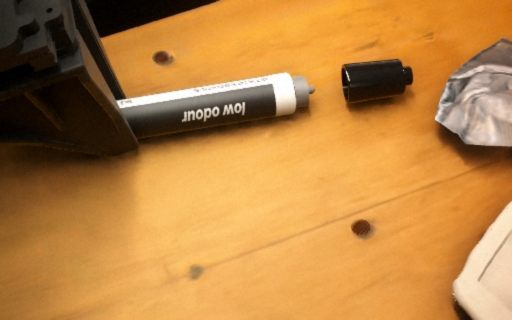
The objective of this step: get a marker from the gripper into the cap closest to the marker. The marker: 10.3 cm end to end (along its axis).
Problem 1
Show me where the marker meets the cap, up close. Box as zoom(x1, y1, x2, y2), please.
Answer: zoom(220, 0, 420, 200)
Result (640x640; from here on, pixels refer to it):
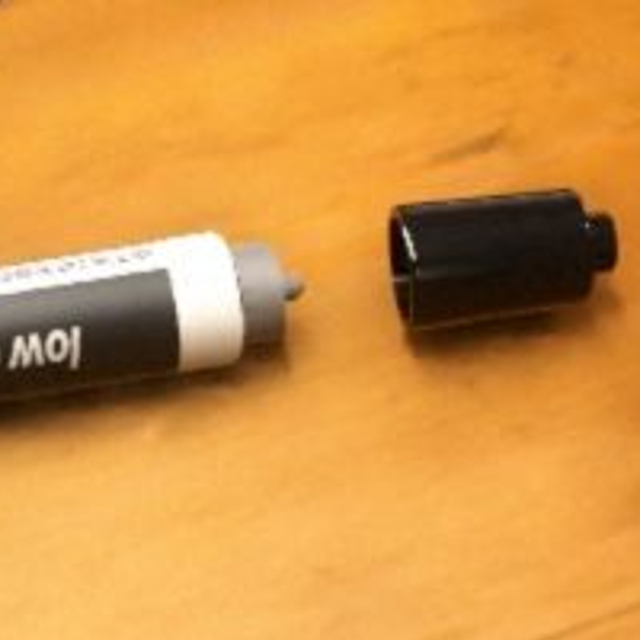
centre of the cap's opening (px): x=400, y=268
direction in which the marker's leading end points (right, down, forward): [0.97, -0.17, 0.16]
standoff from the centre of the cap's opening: 13.3 mm
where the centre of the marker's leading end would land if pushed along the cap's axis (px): x=399, y=272

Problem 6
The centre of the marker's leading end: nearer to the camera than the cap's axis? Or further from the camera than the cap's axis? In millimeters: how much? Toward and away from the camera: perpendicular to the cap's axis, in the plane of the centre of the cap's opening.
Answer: Can't tell exactly from this view: probably between 7.0 mm nearer and 5.0 mm further. A closer look or another angle would help.

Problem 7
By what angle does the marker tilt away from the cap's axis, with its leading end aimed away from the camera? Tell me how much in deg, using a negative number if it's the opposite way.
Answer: 5

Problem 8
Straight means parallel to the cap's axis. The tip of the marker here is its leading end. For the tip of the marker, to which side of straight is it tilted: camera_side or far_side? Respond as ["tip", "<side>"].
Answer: ["tip", "far_side"]
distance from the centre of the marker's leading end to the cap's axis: 1.7 mm
